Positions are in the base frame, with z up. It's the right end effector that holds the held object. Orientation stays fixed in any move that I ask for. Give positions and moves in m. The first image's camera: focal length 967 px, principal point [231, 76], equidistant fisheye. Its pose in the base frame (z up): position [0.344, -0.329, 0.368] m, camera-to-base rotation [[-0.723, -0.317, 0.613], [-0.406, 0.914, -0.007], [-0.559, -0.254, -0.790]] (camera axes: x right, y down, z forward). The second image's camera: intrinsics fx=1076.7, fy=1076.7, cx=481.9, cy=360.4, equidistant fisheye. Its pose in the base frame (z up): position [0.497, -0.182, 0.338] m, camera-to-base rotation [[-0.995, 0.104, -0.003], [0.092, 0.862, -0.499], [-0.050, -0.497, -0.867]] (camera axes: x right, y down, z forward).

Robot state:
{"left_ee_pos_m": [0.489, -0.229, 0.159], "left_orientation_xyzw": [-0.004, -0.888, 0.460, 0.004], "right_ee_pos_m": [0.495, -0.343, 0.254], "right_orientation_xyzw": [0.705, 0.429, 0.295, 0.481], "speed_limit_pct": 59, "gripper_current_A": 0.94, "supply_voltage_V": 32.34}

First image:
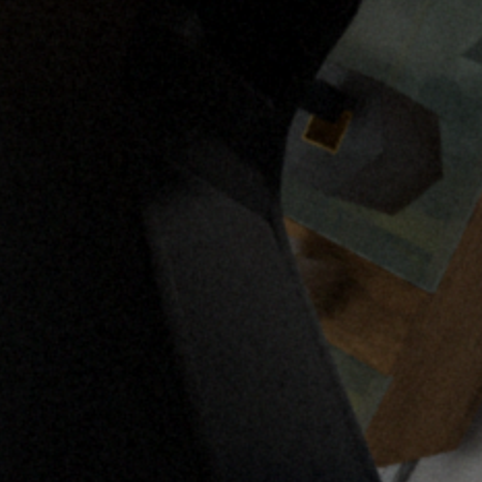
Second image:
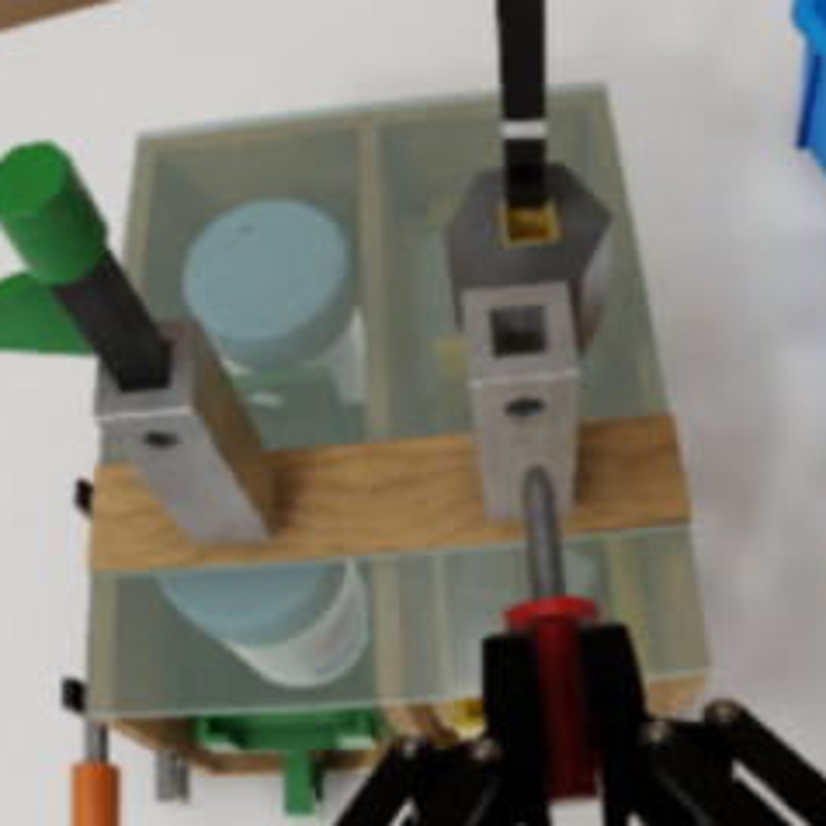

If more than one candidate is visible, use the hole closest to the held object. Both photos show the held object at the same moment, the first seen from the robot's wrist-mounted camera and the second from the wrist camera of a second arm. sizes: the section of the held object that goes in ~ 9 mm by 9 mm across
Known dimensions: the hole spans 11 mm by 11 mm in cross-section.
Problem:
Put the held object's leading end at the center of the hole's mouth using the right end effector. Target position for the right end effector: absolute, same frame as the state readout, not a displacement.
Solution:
[0.495, -0.337, 0.253]

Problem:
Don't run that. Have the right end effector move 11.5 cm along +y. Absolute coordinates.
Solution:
[0.495, -0.228, 0.254]
